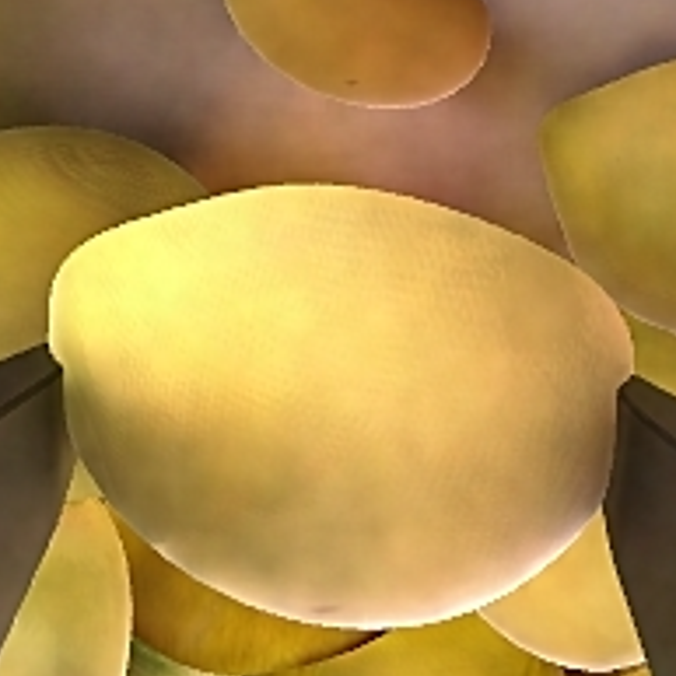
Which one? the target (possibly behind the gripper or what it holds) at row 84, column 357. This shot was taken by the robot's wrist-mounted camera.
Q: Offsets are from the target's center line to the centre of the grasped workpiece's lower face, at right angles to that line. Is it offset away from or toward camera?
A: Away
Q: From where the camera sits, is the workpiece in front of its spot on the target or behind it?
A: behind
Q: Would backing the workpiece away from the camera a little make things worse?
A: Yes
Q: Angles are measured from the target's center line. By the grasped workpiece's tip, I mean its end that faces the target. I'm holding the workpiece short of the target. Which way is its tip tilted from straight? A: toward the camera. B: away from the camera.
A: B
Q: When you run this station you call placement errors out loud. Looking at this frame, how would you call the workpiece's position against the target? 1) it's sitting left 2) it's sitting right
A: 1
